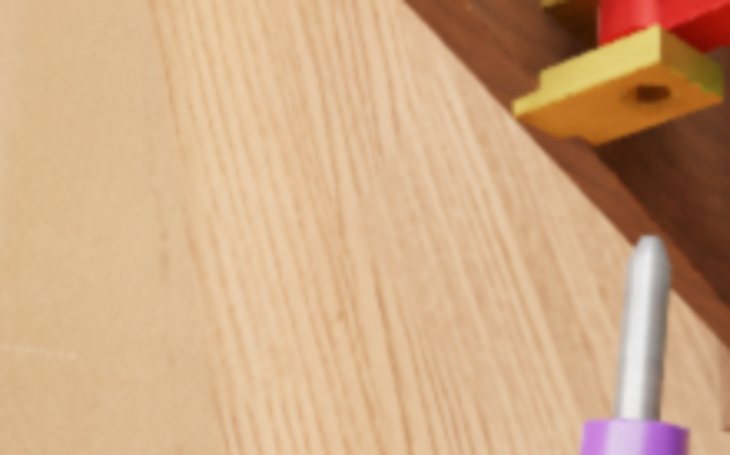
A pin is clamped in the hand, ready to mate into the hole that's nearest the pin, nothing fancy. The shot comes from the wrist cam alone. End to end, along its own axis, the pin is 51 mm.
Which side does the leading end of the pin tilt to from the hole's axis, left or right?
Right
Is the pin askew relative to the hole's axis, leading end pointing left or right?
Right
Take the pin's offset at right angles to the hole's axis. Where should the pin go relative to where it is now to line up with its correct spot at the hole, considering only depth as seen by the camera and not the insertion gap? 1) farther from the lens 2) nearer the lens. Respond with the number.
1
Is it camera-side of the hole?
Yes.
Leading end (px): (651, 238)
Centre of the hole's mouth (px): (649, 98)
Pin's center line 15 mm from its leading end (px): (642, 348)
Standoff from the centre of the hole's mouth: 23.7 mm
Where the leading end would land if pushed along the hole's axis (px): (648, 79)
